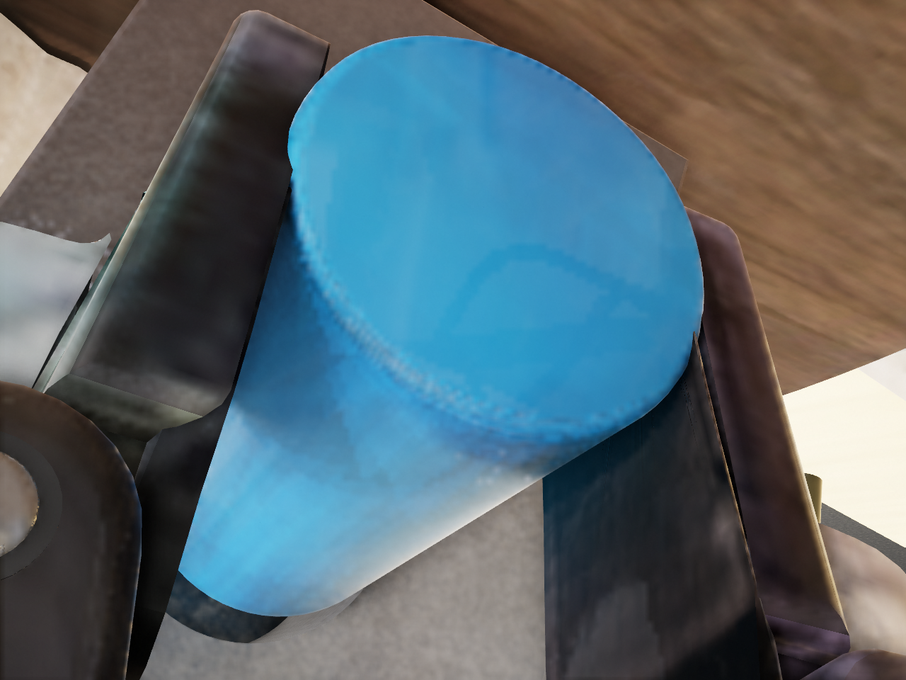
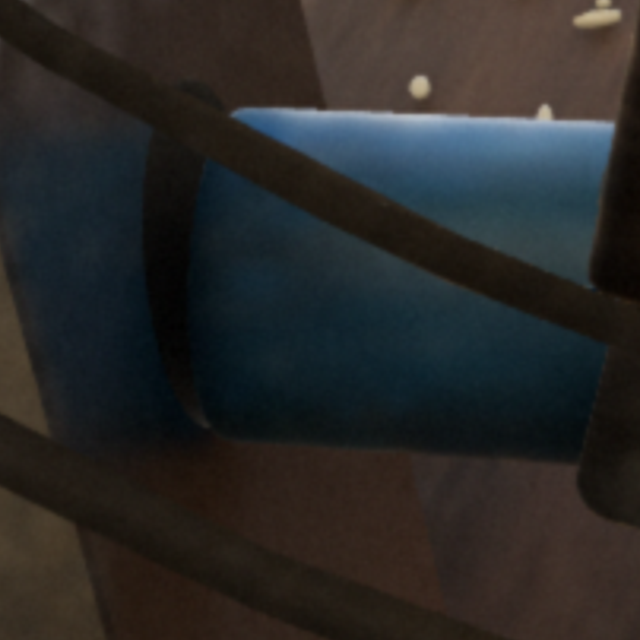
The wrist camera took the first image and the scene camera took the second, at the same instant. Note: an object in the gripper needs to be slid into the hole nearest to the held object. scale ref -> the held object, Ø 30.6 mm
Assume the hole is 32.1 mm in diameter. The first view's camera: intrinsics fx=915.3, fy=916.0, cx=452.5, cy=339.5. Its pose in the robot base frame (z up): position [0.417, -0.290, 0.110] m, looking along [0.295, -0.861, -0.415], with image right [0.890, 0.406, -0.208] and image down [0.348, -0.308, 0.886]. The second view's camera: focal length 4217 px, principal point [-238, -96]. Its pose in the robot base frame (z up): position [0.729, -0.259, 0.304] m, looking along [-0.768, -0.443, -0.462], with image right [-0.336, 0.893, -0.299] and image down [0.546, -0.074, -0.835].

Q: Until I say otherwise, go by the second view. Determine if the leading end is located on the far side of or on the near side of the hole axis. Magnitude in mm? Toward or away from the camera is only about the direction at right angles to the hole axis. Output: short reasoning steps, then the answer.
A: The second view: leading end at [229, 274], hole at [202, 252]
The first view: leading end at [280, 484], hole at [262, 500]
Let g be the gap along the axis, d the offset away from the second view's camera, and s the offset downward in the second view
s ≈ 2.1 mm
In the second view it looks 2.3 mm out along the axis: 0.94 g + 0.33 d = 2.3
In the first view it looks -0.1 mm across the axis (down is positive): -1.0 d + 0.06 s = -0.1
Solving: g = 2.4 mm, d = 0.2 mm
Answer: Far side, 0.2 mm
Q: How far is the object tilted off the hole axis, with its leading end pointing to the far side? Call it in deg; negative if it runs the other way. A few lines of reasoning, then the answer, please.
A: Leading end at [229, 274]
10 mm back along its center line: [336, 280]
If it were straight, that would be at [334, 268]
The difference has a component of 2.1 px to the far side
At about 3.34 px/mm, that's 2.1 / 3.34 = 0.6 mm
Its rear end leans asin(0.6 / 10) = 3° that way, so its leading end points to the near side
Answer: -3
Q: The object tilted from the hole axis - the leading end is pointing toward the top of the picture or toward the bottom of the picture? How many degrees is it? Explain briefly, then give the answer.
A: Leading end at [229, 274]
10 mm back along its center line: [336, 280]
If it were straight, that would be at [334, 268]
The difference has a component of 12.5 px toward the bottom of the picture
At about 11.06 px/mm, that's 12.5 / 11.06 = 1.1 mm
Its rear end leans asin(1.1 / 10) = 6° that way, so its leading end points toward the top of the picture
Answer: Up, 6°
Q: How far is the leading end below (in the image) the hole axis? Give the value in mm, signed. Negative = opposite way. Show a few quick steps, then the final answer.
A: Leading end at [229, 274], hole at [202, 252]
Gap along the axis ≈ 2.4 mm
Pushed straight in, it lands at [205, 275]
Its miss has a component of 23.4 px toward the bottom of the picture
Scale that way ≈ 10.92 px/mm
Offset = 23.4 / 10.92 = 2.1 mm
Answer: 2.1
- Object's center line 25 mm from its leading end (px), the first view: [349, 406]
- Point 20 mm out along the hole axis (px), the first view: [302, 467]
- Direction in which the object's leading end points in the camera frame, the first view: [-0.42, 0.42, 0.80]
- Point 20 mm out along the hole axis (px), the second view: [413, 239]
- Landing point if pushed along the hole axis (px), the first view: [275, 488]
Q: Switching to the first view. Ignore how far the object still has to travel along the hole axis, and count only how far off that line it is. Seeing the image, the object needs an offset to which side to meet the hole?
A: The left
